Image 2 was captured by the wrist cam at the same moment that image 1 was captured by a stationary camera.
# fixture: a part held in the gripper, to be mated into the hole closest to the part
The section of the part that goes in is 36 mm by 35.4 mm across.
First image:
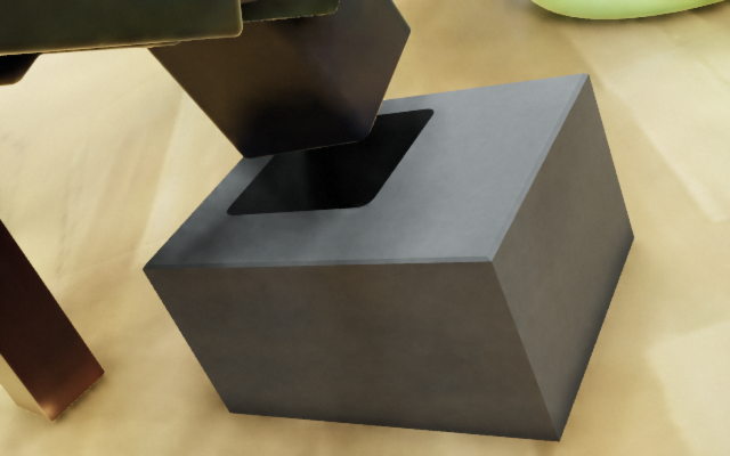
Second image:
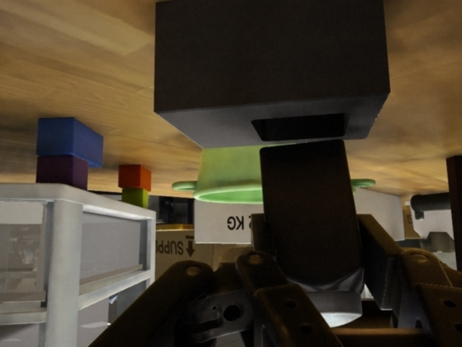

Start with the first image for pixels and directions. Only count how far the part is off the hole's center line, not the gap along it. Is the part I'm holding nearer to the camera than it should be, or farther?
It's farther than it should be.

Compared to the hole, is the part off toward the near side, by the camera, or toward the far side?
Toward the far side, 6.8 mm.

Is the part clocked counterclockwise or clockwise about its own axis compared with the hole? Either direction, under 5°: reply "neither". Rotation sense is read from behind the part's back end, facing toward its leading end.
neither

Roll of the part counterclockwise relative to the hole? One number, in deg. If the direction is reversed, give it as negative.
0.0

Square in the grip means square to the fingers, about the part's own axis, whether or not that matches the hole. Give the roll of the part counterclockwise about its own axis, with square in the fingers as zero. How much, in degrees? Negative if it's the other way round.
11.4

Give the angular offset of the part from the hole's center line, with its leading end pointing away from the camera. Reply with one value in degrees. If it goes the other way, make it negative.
9.8

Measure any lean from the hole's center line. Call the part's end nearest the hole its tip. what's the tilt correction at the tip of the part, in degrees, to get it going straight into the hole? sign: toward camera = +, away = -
+9.8°
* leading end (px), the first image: [327, 94]
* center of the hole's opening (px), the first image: [330, 161]
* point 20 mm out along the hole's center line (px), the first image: [296, 84]
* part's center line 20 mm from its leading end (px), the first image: [279, 28]
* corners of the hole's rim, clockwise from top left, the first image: [301, 124], [438, 107], [368, 207], [221, 216]
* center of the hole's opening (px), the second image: [301, 129]
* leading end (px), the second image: [302, 160]
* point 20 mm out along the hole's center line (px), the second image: [303, 174]
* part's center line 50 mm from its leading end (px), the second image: [313, 271]
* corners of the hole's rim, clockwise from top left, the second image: [249, 120], [351, 112], [344, 136], [262, 141]
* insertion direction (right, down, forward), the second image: [-0.01, -0.99, 0.15]
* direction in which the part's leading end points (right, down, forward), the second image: [-0.01, -0.91, 0.40]
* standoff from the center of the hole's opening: 12.4 mm
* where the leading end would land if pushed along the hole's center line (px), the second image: [301, 133]
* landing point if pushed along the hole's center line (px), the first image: [348, 140]

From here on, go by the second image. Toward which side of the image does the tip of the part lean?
Left

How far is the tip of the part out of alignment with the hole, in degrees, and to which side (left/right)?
2.6 degrees, left

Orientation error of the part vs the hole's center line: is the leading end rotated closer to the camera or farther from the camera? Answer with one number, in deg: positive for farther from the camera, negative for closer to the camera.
14.8

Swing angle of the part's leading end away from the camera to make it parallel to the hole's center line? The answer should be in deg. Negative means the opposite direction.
-14.8
